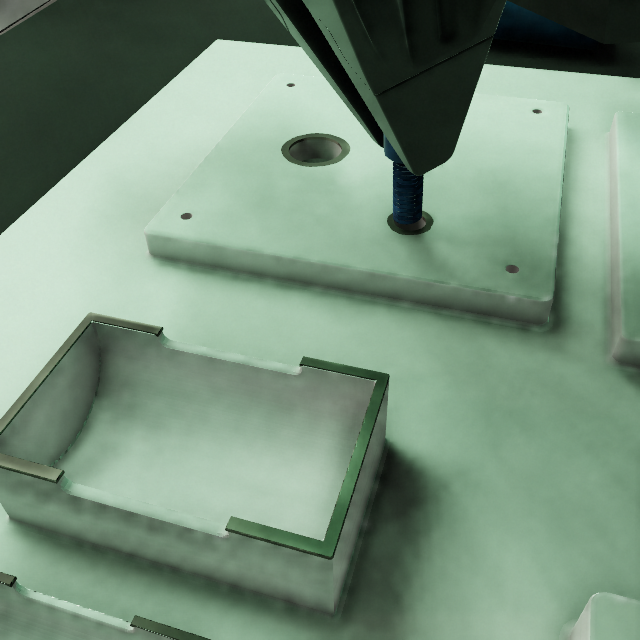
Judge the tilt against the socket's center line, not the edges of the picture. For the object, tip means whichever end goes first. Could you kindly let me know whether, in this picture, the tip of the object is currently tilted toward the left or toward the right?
The tip is tilted toward the right.
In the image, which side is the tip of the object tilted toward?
Right
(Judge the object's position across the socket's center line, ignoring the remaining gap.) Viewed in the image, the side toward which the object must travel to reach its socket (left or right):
Right
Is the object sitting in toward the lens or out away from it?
in
